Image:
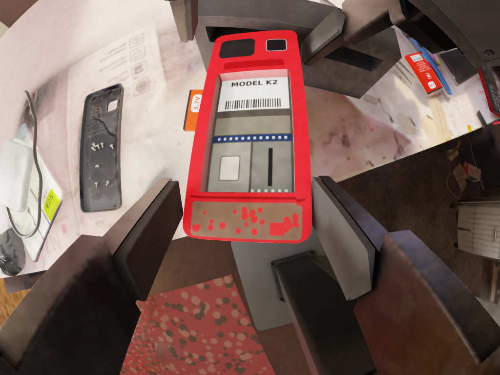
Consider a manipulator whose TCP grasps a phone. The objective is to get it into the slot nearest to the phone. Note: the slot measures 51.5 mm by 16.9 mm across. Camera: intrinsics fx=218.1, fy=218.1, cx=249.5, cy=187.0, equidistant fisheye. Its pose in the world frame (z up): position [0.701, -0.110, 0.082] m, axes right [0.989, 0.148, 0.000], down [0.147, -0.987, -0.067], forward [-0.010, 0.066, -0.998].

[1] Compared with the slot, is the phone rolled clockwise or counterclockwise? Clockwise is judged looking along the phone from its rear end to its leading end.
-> Counterclockwise
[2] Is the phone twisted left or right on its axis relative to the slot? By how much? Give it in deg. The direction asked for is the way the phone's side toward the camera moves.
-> 10° left
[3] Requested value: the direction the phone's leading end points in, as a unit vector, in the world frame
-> [-0.10, 0.97, -0.20]
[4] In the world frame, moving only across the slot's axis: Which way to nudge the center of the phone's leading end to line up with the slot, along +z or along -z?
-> -z
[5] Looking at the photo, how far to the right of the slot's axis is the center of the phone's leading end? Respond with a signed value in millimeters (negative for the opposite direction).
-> 7.8
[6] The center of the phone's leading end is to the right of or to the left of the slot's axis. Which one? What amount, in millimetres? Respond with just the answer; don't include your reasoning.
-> 7.8 mm right
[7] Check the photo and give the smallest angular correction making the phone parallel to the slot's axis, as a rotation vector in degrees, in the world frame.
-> [12, 0, -6]
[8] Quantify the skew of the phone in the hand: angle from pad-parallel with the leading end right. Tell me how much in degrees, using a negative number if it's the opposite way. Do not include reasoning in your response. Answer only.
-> 4
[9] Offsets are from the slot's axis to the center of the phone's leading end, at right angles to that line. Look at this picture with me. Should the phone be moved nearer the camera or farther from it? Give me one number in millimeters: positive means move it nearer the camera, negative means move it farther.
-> -11.3 mm
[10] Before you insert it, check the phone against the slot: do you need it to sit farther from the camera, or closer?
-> Farther
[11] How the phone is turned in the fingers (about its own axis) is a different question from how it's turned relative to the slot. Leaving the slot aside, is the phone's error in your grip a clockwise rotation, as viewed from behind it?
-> No
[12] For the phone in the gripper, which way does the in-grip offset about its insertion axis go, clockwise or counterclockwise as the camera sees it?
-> counterclockwise
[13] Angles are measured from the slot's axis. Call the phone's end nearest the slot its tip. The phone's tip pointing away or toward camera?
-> away
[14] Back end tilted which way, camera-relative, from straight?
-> Toward the camera.
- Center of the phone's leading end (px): (256, 39)
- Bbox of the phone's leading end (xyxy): [218, 29, 293, 51]
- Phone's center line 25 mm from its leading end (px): (255, 65)
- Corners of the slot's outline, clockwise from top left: (205, 26), (284, 33), (281, 49), (209, 42)
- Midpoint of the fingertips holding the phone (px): (245, 197)
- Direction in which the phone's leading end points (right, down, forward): [0.05, -0.96, 0.27]
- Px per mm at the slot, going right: 1.5
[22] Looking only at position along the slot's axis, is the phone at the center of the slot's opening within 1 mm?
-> No
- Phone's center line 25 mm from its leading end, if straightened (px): (250, 71)
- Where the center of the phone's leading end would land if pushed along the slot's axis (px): (259, 27)
